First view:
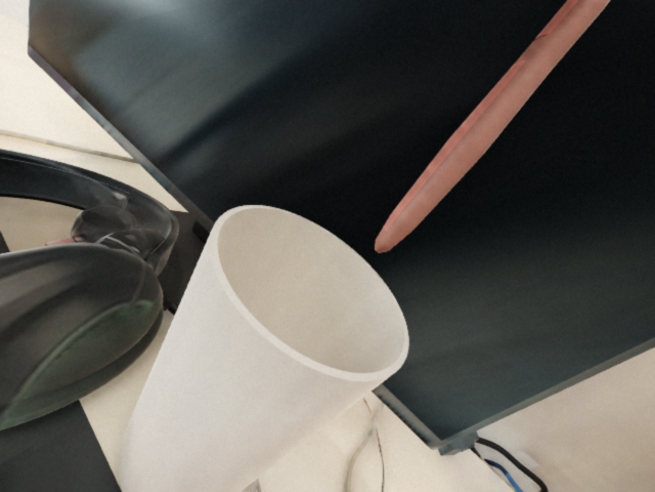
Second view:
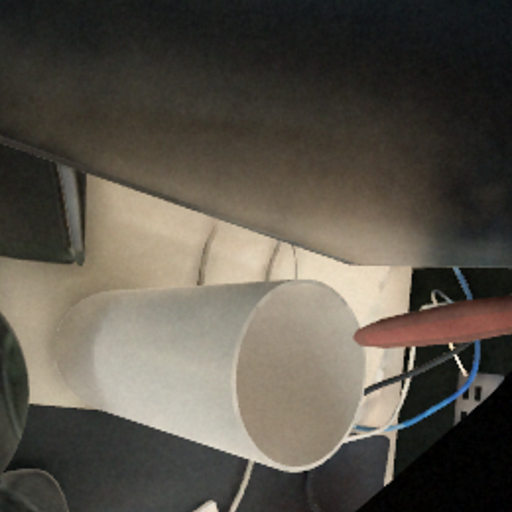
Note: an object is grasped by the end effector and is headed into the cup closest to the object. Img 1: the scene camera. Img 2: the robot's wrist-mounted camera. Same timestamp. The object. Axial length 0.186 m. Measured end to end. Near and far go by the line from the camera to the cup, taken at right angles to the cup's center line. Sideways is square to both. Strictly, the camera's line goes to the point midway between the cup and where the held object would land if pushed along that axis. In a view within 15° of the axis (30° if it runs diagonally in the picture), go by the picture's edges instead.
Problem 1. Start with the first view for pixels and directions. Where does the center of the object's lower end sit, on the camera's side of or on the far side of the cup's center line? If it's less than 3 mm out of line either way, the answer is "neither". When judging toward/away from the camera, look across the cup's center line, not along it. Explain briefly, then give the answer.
The first view: leading end at (376, 251), cup at (321, 269)
The second view: leading end at (354, 338), cup at (308, 376)
Let g be the gap along the axis, d the offset away from the first view's camera, and s the offset to the right in the first view
s ≈ 11.3 mm
In the first view it looks 18.2 mm out along the axis: 0.88 g + 0.47 d - 0.04 s = 18.2
In the second view it looks -16.8 mm across the axis (down is positive): -0.99 d - 0.13 s = -16.8
Solving: g = 12.9 mm, d = 15.5 mm
=> Far side
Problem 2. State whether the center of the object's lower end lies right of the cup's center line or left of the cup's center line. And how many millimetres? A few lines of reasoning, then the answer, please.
Leading end at (376, 251), cup at (321, 269)
Gap along the axis ≈ 12.9 mm
Pushed straight in, it lands at (356, 275)
Its miss has a component of 30.5 px right
Scale that way ≈ 2.7 px/mm
Offset = 30.5 / 2.7 = 11.3 mm
=> Right, 11.3 mm
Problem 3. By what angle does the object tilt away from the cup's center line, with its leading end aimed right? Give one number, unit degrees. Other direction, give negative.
-1
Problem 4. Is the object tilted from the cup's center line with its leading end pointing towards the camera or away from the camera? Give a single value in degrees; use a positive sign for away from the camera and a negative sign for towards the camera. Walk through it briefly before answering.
If it were straight, the object would be seen about 74° from end-on
It's seen about 83° from end-on
Its rear end leans 83 - 74 = 9° away from the camera, so its leading end points towards the camera
=> -9
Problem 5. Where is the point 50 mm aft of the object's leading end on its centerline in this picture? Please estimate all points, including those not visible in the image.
(474, 135)
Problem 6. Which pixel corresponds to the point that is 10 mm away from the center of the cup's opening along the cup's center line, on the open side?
(337, 248)
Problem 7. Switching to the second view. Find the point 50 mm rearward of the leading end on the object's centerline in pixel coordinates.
(472, 320)
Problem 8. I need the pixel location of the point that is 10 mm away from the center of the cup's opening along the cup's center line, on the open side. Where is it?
(328, 378)
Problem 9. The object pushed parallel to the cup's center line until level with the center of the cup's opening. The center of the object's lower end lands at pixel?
(329, 336)
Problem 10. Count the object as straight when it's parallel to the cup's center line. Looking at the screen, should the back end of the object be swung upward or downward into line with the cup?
downward
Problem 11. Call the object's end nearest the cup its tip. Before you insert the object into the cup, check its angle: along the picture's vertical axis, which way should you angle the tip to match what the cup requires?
Up
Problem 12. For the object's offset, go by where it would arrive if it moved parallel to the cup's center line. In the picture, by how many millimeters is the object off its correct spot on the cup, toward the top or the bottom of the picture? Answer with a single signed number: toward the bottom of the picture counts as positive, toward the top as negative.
-16.3 mm
